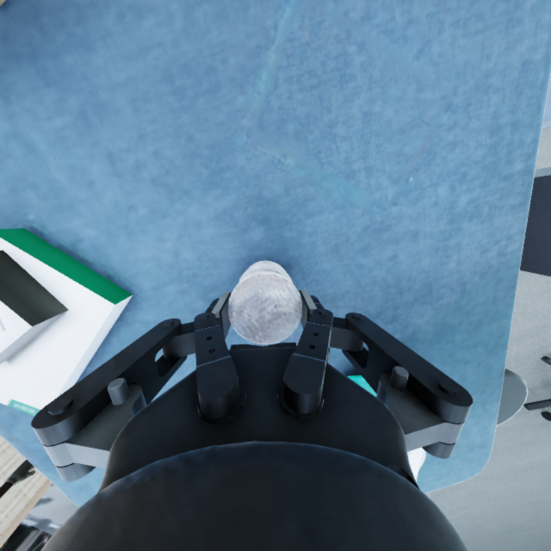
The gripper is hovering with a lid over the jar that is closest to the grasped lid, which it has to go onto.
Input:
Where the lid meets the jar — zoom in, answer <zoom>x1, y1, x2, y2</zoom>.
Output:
<zoom>200, 240, 310, 350</zoom>
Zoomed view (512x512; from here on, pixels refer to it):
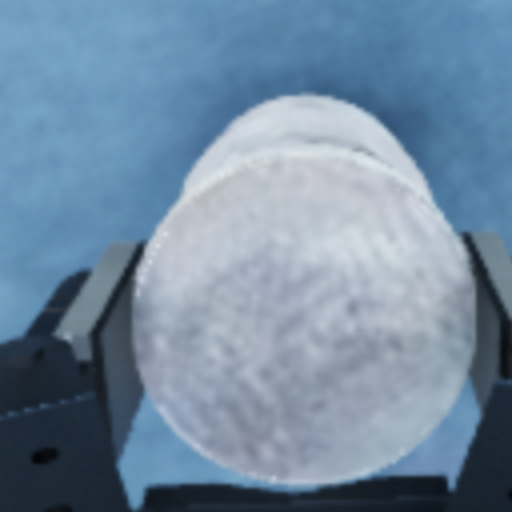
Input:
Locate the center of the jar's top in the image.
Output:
(306, 252)
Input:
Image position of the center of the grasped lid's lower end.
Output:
(306, 302)
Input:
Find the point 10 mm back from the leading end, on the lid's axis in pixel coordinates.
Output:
(305, 323)
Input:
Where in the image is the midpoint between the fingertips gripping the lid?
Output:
(307, 292)
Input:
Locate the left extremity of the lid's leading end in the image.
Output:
(142, 300)
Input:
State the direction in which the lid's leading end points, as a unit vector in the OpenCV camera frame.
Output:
[-0.04, -0.17, 0.98]
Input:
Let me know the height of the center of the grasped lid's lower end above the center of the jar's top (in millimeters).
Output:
21.4 mm
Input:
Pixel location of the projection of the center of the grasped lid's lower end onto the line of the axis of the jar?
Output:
(305, 302)
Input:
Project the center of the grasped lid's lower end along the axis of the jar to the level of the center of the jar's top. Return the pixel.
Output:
(307, 253)
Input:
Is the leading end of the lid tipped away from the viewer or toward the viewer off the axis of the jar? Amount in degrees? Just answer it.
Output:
away, 7.6°
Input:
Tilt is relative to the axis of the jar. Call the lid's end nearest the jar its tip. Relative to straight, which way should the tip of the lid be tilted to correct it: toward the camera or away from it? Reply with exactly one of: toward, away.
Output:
toward
